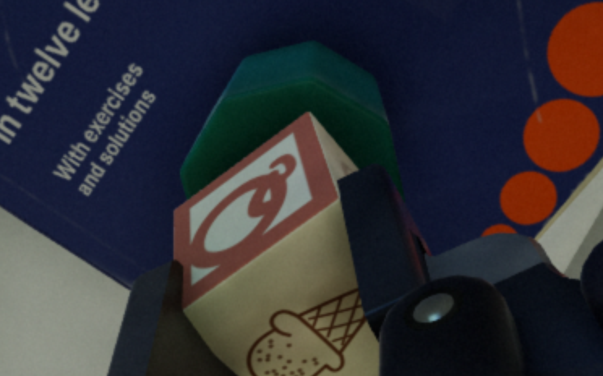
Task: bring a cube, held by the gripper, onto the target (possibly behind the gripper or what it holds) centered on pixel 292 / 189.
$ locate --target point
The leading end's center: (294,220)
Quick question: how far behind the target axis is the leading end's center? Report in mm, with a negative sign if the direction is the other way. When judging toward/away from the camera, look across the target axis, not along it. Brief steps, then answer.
Leading end at (294,220), target at (292,189)
Gap along the axis ≈ 4.1 mm
Pushed straight on, it lands at (295,211)
Its miss has a component of 21.7 px away from the viewer
Scale that way ≈ 5.29 px/mm
Offset = 21.7 / 5.29 = 4.1 mm
So: 4.1
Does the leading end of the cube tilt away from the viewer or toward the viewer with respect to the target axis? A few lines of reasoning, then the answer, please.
Leading end at (294,220)
20 mm back along its center line: (311,289)
If it were straight, that would be at (291,269)
The difference has a component of 20.5 px away from the viewer
At about 6.08 px/mm, that's 20.5 / 6.08 = 3.4 mm
Its back end leans asin(3.4 / 20) = 10° that way, so its leading end points toward the viewer
So: Toward
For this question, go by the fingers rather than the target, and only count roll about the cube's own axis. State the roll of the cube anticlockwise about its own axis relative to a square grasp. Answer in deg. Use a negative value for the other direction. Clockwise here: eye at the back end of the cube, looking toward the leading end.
11
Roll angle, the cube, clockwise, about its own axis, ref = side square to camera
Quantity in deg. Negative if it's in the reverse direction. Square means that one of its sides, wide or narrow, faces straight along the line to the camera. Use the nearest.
-25
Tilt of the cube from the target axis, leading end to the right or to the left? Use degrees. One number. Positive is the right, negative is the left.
-10
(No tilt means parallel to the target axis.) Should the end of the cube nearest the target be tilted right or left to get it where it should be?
right
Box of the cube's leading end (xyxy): [172, 108, 410, 318]
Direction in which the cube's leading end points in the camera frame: [-0.14, -0.42, 0.90]
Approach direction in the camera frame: [0.02, -0.25, 0.97]
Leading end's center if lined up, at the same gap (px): (291,197)
